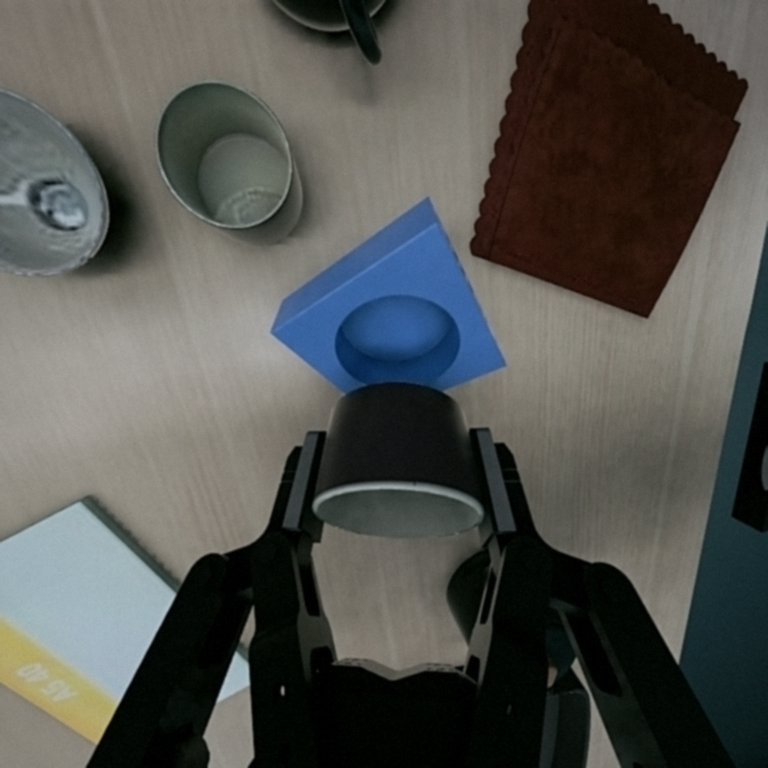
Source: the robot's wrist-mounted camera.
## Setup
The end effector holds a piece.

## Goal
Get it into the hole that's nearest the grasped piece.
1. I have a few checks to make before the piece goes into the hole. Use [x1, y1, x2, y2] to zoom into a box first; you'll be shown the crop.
[240, 250, 580, 590]
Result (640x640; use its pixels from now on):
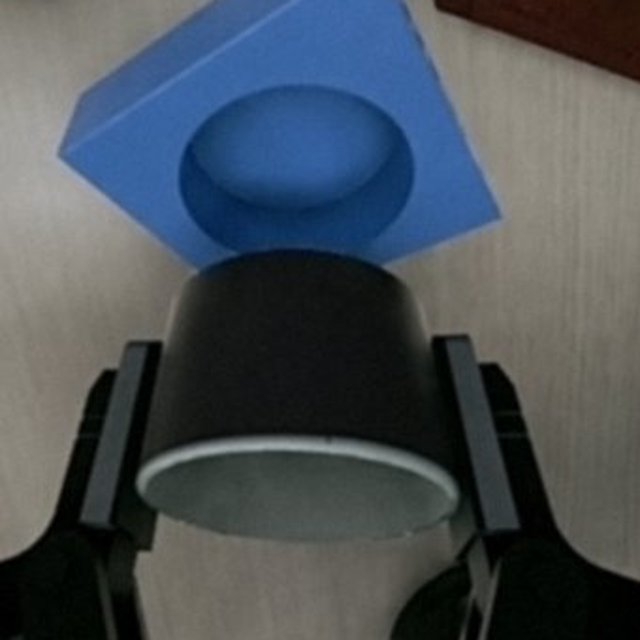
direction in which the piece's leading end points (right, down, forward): [0.05, -0.76, 0.65]
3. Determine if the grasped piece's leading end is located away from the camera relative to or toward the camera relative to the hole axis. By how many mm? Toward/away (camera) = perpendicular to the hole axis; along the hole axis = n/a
away, 9 mm
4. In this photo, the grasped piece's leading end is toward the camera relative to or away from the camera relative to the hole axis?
away
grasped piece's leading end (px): (296, 320)
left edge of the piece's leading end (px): (178, 320)
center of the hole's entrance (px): (296, 188)
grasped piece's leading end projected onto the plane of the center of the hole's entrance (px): (290, 213)
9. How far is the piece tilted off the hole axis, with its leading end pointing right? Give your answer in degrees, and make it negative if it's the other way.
3
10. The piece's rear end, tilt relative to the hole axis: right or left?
left
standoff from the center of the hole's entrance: 35 mm
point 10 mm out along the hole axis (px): (298, 215)
